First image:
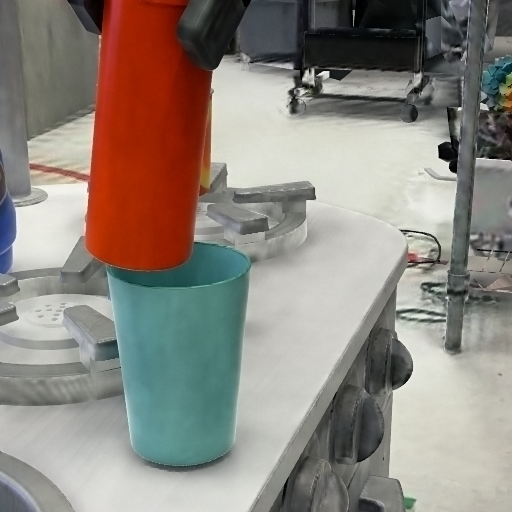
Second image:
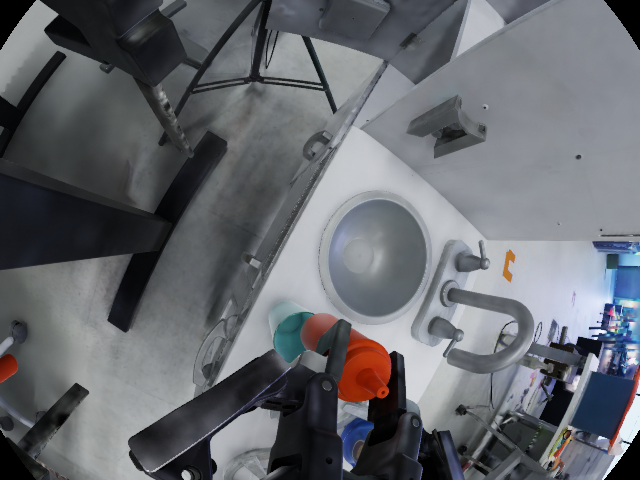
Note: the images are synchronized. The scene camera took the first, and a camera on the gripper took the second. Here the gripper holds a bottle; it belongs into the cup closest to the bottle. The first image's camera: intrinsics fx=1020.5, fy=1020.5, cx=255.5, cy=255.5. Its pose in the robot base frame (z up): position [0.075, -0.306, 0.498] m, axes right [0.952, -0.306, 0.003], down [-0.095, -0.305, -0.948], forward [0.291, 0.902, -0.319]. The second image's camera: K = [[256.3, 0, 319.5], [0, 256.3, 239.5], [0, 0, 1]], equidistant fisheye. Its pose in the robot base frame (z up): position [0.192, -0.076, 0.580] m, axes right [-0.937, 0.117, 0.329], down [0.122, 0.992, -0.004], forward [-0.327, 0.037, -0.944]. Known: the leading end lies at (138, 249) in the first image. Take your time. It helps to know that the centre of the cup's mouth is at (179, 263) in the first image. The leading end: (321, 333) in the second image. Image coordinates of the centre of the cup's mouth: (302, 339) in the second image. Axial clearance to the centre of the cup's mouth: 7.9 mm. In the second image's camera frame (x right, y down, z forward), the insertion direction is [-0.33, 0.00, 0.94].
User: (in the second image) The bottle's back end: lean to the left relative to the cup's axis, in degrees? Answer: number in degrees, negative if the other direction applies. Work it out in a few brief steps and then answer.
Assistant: Leading end at (321, 333)
50 mm back along its center line: (339, 351)
If it were straight, that would be at (347, 358)
The difference has a component of 8.2 px to the left
At about 1.47 px/mm, that's 8.2 / 1.47 = 5.6 mm
Its back end leans asin(5.6 / 50) = 6° that way, so its leading end points to the right
Final answer: 6

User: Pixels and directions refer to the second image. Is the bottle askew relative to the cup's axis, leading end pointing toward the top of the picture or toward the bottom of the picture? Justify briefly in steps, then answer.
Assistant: Leading end at (321, 333)
50 mm back along its center line: (339, 351)
If it were straight, that would be at (347, 358)
The difference has a component of 7.6 px toward the top of the picture
At about 1.39 px/mm, that's 7.6 / 1.39 = 5.5 mm
Its back end leans asin(5.5 / 50) = 6° that way, so its leading end points toward the bottom of the picture
Final answer: Down

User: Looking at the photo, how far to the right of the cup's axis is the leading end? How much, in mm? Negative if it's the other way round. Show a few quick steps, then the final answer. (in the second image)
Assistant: Leading end at (321, 333), cup at (302, 339)
Gap along the axis ≈ 7.9 mm
Pushed straight in, it lands at (318, 330)
Its miss has a component of 16.1 px to the right
Scale that way ≈ 1.16 px/mm
Offset = 16.1 / 1.16 = 13.9 mm
Final answer: 13.9

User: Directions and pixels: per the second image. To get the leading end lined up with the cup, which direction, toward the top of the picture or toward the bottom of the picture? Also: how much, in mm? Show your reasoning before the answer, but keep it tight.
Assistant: Leading end at (321, 333), cup at (302, 339)
Gap along the axis ≈ 7.9 mm
Pushed straight in, it lands at (318, 330)
Its miss has a component of 7.4 px toward the top of the picture
Scale that way ≈ 1.1 px/mm
Offset = 7.4 / 1.1 = 6.7 mm
Final answer: Down, 6.7 mm
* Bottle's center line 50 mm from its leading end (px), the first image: (153, 100)
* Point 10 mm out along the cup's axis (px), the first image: (178, 234)
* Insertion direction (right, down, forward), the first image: [0.00, 0.95, 0.32]
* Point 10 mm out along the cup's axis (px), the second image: (305, 344)
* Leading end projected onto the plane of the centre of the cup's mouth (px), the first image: (139, 272)

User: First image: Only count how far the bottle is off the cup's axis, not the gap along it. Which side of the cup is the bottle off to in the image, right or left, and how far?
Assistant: Left, 13.2 mm

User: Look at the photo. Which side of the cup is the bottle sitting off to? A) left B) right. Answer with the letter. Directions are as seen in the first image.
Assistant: A
